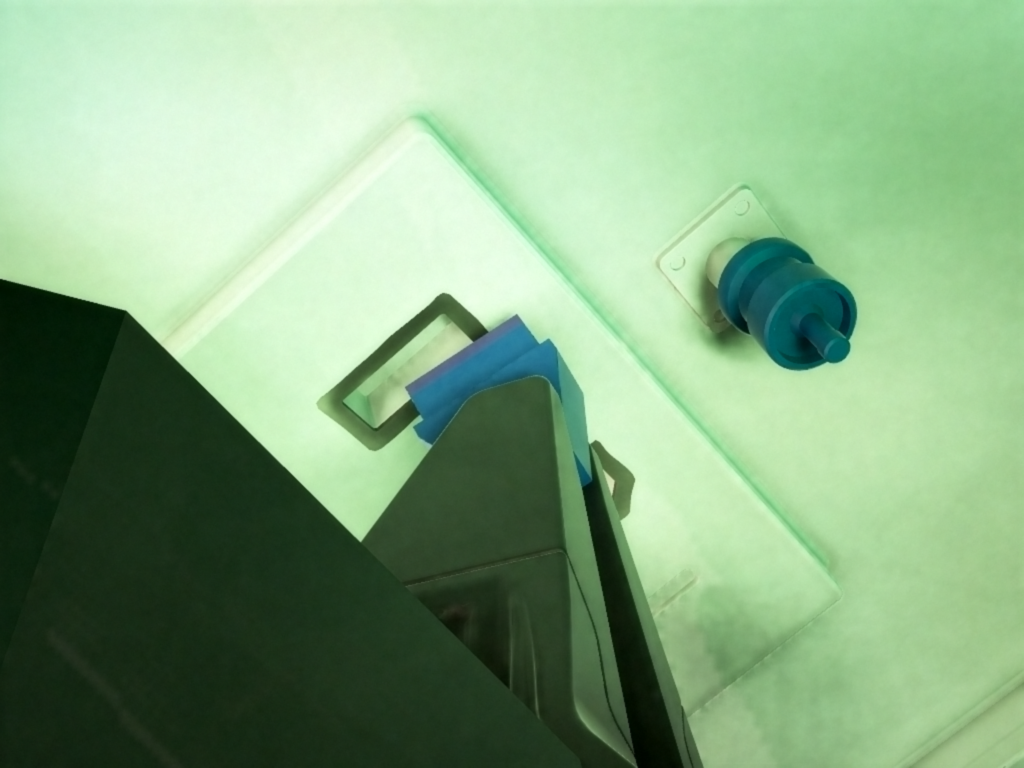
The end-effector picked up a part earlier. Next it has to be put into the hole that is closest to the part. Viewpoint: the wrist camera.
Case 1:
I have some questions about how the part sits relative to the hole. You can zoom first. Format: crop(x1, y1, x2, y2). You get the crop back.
crop(180, 200, 590, 610)
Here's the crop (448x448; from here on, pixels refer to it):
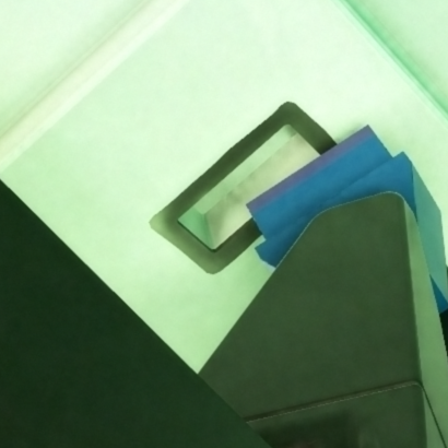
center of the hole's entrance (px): (250, 189)
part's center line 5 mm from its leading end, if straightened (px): (326, 199)
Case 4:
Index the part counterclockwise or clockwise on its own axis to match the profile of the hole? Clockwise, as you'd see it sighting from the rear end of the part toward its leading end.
counterclockwise
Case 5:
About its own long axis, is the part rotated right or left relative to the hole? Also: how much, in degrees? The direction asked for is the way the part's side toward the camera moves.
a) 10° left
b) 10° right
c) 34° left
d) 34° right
b
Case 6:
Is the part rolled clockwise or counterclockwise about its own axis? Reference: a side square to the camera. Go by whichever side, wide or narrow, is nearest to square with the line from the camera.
counterclockwise
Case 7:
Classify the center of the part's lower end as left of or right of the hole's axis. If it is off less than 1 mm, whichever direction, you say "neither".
right
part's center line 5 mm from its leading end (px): (331, 202)
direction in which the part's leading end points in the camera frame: [-0.36, -0.56, 0.74]
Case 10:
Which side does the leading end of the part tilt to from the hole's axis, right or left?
left
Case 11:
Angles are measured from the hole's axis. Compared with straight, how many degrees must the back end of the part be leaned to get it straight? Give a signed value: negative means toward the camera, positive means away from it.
-9°
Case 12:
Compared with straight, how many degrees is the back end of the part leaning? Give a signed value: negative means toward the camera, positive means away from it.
+9°
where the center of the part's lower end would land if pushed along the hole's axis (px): (312, 168)
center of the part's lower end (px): (318, 180)
